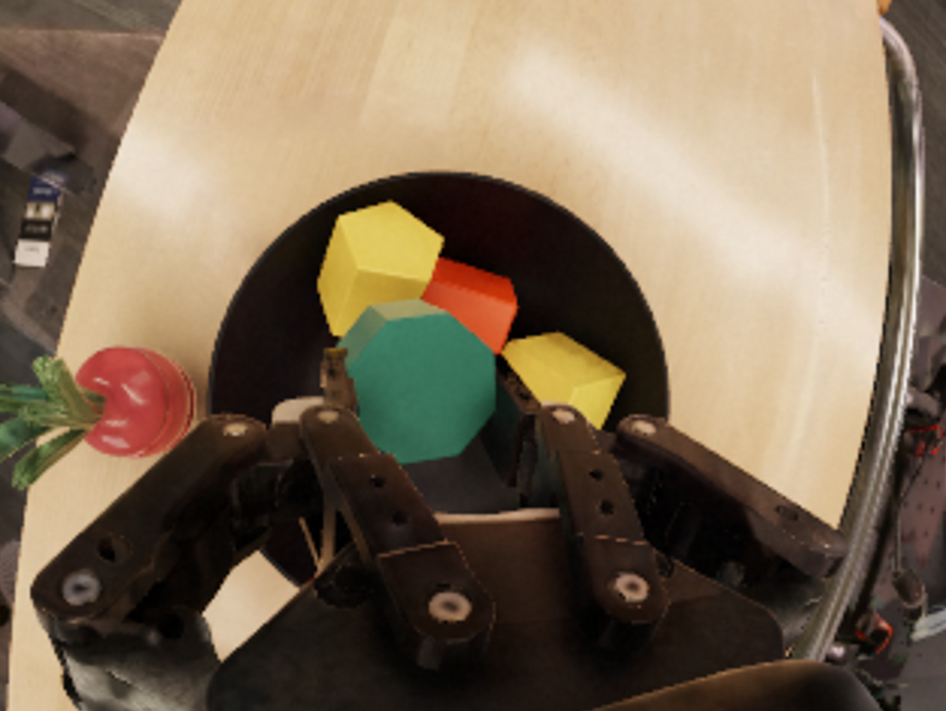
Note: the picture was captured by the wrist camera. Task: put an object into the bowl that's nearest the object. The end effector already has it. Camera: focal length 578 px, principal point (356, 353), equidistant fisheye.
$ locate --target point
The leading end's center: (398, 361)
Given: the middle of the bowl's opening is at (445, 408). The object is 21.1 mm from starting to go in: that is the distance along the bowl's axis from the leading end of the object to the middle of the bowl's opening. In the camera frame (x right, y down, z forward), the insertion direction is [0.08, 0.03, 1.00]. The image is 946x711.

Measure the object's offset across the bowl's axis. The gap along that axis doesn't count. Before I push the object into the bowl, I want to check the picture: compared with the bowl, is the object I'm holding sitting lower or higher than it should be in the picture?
higher
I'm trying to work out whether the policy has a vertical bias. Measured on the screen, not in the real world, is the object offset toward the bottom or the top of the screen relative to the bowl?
Top
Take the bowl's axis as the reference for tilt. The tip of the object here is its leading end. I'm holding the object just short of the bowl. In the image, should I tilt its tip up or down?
Down
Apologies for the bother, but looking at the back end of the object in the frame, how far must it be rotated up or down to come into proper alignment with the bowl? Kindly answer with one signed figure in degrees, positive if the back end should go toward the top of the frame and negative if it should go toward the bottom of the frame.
+12°
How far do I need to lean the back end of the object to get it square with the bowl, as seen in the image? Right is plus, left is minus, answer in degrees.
-11°
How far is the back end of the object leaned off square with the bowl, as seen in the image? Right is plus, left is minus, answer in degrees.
11°
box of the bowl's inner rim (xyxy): [211, 175, 665, 630]
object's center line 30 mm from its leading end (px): (419, 384)
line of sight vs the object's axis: 15°
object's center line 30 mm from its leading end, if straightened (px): (397, 360)
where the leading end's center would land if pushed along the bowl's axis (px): (399, 362)
